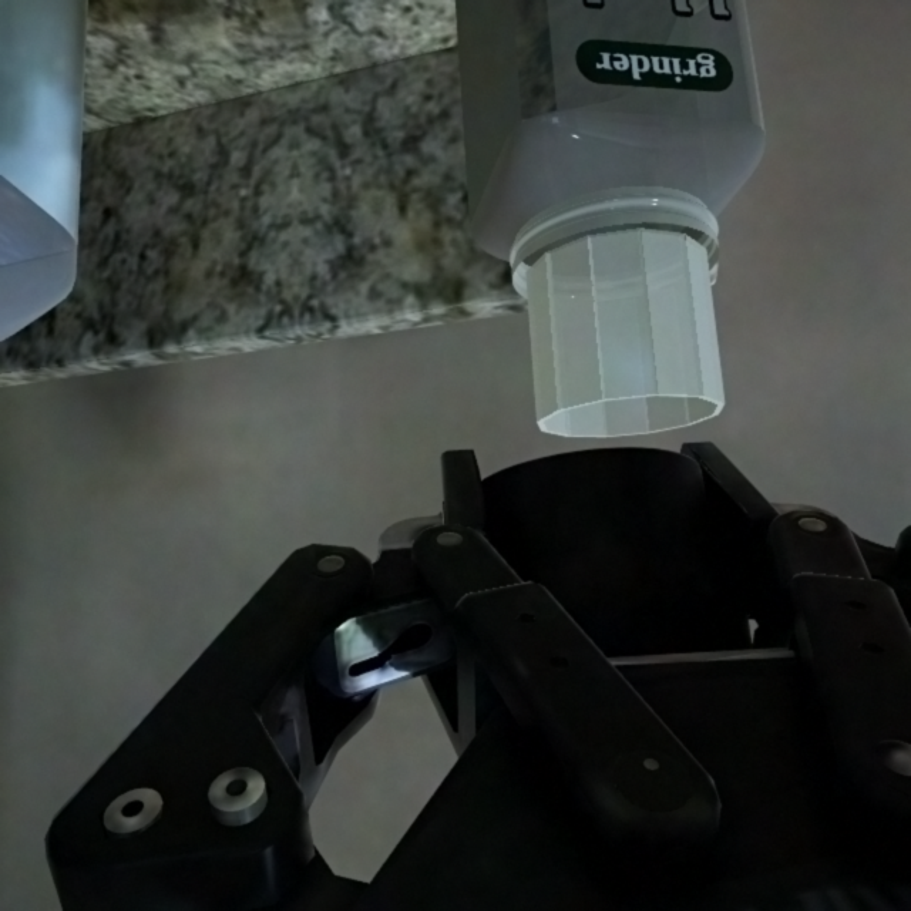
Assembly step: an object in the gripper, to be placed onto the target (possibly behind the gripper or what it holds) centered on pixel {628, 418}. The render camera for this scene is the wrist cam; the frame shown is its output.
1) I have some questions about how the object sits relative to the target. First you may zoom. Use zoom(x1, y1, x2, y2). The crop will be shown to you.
zoom(280, 270, 790, 780)
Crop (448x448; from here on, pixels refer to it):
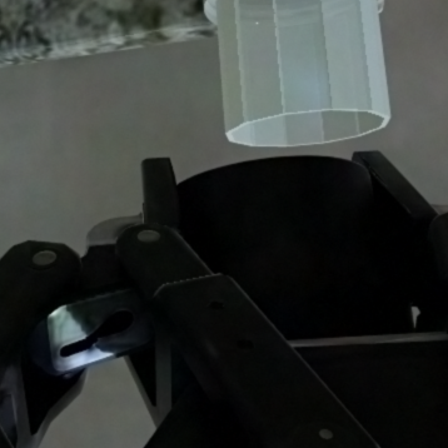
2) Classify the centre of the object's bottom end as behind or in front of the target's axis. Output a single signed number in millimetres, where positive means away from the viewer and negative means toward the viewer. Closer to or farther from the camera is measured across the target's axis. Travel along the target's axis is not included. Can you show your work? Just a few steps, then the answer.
Leading end at (265, 187), target at (306, 130)
Gap along the axis ≈ 15.9 mm
Pushed straight on, it lands at (260, 121)
Its miss has a component of 12.9 px toward the viewer
Scale that way ≈ 0.89 px/mm
Offset = 12.9 / 0.89 = 14.5 mm
Final answer: -14.5
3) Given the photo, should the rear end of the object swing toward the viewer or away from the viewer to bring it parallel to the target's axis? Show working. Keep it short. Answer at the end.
If it were straight, the object would be seen about 82° from end-on
It's seen about 75° from end-on
Its rear end leans 82 - 75 = 7° toward the viewer, so its leading end points away from the viewer
Final answer: away
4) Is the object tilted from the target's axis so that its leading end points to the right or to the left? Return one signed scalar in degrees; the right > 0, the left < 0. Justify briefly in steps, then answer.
Leading end at (265, 187)
30 mm back along its center line: (283, 318)
If it were straight, that would be at (276, 318)
The difference has a component of 8.0 px to the right
At about 4.54 px/mm, that's 8.0 / 4.54 = 1.8 mm
Its rear end leans asin(1.8 / 30) = 3° that way, so its leading end points to the left
Final answer: -3
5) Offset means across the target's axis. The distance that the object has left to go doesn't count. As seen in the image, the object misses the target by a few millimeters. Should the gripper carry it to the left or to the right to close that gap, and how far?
To the right, 10.9 mm
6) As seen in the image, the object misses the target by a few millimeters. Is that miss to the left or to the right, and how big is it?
To the left, 10.9 mm
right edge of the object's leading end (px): (368, 174)
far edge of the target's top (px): (305, 145)
